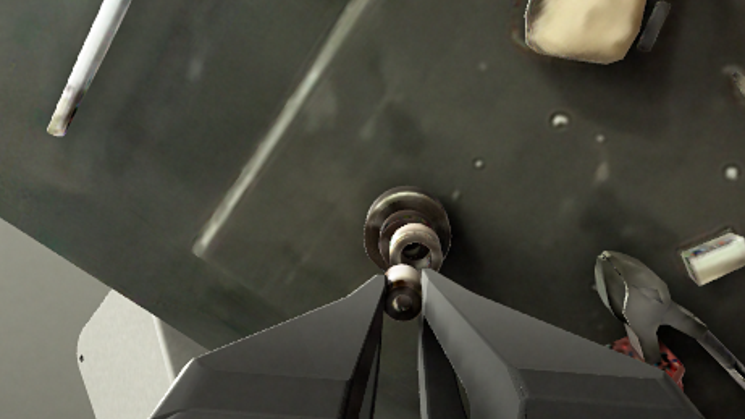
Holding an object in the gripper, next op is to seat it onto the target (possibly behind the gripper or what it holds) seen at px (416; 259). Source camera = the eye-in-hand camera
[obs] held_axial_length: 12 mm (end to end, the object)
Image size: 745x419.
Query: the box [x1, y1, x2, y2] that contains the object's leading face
[383, 262, 421, 298]
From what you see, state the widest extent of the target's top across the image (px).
53 px
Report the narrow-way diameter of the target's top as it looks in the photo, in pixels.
49 px
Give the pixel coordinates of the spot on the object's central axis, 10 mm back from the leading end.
(402, 301)
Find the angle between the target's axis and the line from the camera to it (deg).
27°
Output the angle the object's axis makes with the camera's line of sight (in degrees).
32°
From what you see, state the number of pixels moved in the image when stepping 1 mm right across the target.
3.3
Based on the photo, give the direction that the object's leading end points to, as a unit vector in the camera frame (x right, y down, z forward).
[0.02, -0.21, 0.98]
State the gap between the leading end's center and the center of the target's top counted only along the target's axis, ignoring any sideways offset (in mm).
4 mm
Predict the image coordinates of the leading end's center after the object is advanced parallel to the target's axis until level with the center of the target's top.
(402, 273)
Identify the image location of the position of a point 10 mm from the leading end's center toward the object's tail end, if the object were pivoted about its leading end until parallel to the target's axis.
(402, 300)
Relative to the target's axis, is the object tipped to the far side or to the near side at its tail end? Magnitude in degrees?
far side, 1°
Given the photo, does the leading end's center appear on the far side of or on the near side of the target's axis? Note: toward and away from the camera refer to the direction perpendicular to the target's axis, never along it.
far side
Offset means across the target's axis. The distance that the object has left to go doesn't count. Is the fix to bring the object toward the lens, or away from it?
Toward the lens, 5 mm.
